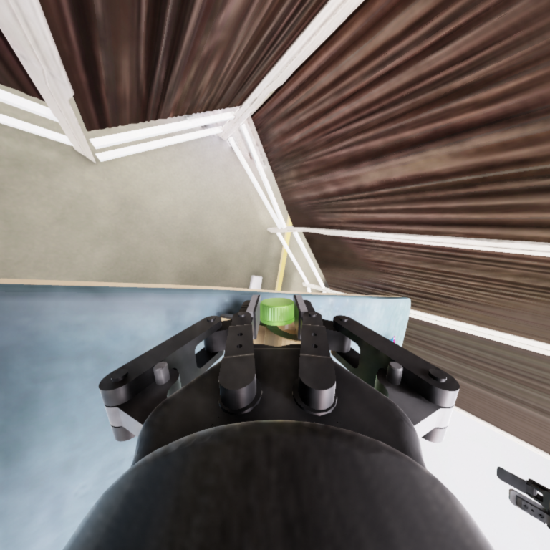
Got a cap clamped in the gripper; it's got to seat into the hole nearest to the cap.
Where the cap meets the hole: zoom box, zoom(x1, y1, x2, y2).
zoom(210, 260, 350, 400)
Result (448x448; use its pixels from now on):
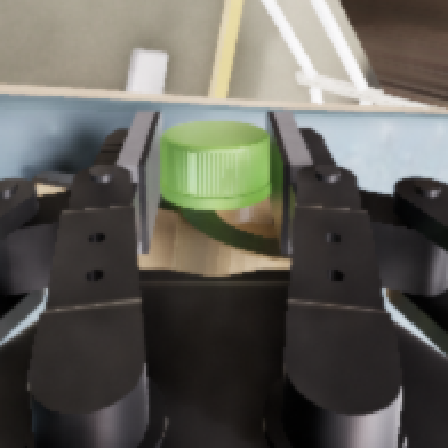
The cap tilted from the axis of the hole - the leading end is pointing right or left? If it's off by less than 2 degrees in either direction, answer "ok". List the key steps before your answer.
Leading end at (215, 188)
10 mm back along its center line: (215, 153)
If it were straight, that would be at (220, 153)
The difference has a component of 4.7 px left
At about 3.68 px/mm, that's 4.7 / 3.68 = 1.3 mm
Its tail end leans asin(1.3 / 10) = 7° that way, so its leading end points right
Answer: Right
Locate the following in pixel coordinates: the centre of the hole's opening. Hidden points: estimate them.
(270, 213)
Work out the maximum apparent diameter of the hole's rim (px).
114 px
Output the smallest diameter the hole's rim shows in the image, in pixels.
44 px
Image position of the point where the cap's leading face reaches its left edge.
(161, 187)
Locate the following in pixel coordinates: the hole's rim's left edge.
(215, 205)
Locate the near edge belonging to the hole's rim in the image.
(271, 238)
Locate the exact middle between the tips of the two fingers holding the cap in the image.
(214, 152)
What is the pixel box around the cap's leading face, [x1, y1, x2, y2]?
[160, 170, 271, 210]
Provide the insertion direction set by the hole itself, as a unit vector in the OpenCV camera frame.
[-0.12, 0.99, 0.11]
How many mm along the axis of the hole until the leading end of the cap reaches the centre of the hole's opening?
5.1 mm
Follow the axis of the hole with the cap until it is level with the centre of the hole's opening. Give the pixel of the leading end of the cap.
(213, 206)
